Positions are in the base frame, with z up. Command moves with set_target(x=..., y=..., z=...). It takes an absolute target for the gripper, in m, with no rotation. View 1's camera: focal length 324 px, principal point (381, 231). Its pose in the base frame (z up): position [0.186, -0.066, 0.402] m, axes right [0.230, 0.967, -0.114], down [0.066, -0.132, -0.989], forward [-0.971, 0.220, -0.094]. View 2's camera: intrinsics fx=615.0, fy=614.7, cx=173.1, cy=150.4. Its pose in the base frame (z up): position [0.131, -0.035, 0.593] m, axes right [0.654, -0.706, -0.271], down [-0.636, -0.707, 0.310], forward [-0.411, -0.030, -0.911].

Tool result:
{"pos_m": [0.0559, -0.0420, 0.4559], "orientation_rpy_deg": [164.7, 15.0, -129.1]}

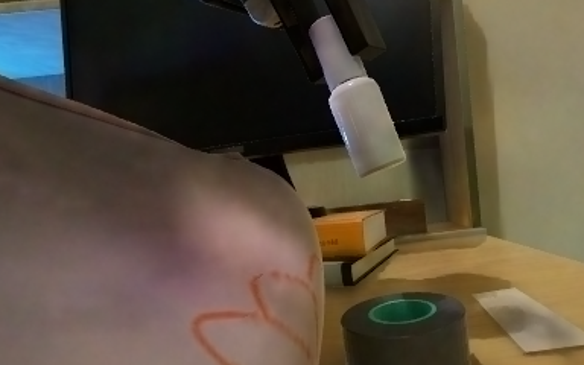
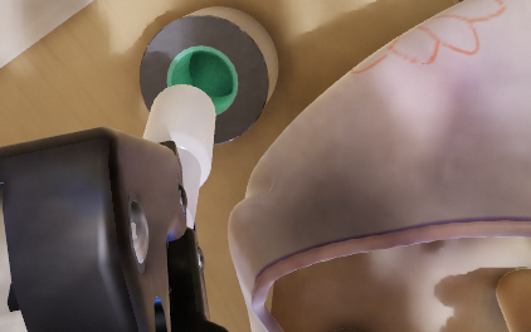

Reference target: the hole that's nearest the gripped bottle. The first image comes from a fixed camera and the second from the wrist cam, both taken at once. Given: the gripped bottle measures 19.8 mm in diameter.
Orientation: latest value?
[164.7, 15.0, -129.1]
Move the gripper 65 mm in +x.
set_target(x=0.1209, y=-0.0420, z=0.4559)
